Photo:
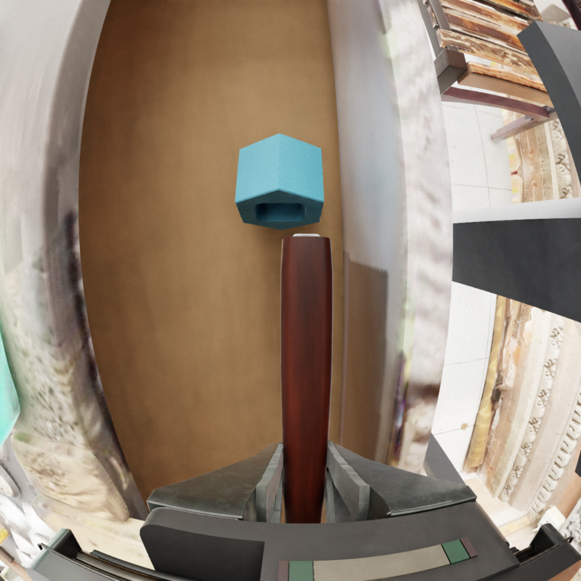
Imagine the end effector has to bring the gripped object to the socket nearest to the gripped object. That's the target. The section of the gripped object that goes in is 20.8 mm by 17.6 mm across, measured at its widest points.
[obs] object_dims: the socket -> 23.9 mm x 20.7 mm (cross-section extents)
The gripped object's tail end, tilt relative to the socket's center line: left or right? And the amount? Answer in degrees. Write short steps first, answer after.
Leading end at [306, 236]
50 mm back along its center line: [305, 356]
If it were straight, that would be at [307, 356]
The difference has a component of 1.2 px left
At about 2.49 px/mm, that's 1.2 / 2.49 = 0.5 mm
Its tail end leans asin(0.5 / 50) = 1° that way, so its leading end points right
Answer: Left, 1°
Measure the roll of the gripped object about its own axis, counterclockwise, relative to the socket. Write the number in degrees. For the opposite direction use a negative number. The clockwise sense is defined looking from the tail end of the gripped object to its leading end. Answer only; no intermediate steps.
1
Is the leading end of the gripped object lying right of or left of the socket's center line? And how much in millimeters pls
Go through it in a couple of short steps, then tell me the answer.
Leading end at [306, 236], socket at [280, 212]
Gap along the axis ≈ 14.8 mm
Pushed straight in, it lands at [305, 206]
Its miss has a component of 25.5 px right
Scale that way ≈ 2.2 px/mm
Offset = 25.5 / 2.2 = 11.6 mm
Answer: Right, 11.6 mm
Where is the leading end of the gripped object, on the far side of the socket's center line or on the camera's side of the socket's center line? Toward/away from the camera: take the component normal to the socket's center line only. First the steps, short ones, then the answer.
Leading end at [306, 236], socket at [280, 212]
Gap along the axis ≈ 14.8 mm
Pushed straight in, it lands at [305, 206]
Its miss has a component of 6.8 px towards the camera
Scale that way ≈ 0.94 px/mm
Offset = 6.8 / 0.94 = 7.2 mm
Answer: Camera's side
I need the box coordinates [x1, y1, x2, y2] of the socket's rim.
[253, 202, 306, 221]
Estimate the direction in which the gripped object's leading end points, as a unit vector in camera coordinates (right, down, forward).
[0.01, -0.98, 0.18]
